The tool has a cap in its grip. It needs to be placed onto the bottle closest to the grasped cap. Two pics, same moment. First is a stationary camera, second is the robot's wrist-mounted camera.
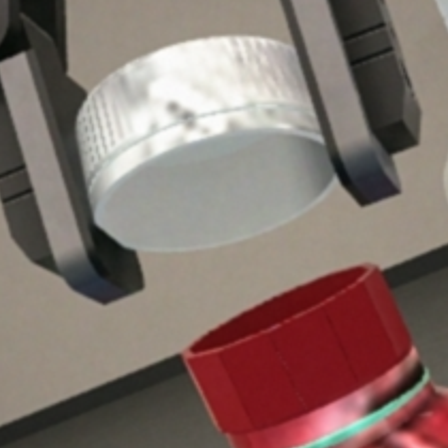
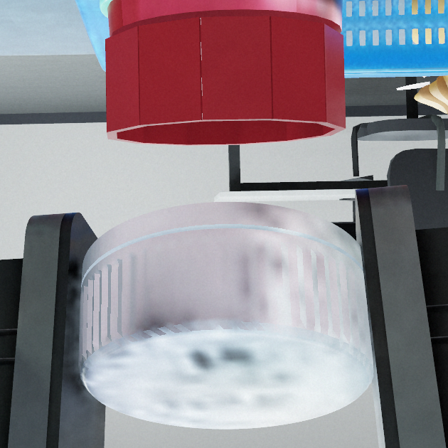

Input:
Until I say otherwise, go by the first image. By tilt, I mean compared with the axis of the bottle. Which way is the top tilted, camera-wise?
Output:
Away from the camera.
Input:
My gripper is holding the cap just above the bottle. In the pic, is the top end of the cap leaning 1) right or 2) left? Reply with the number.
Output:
1
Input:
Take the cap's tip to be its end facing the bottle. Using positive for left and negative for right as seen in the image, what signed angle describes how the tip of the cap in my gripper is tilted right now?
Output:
9°
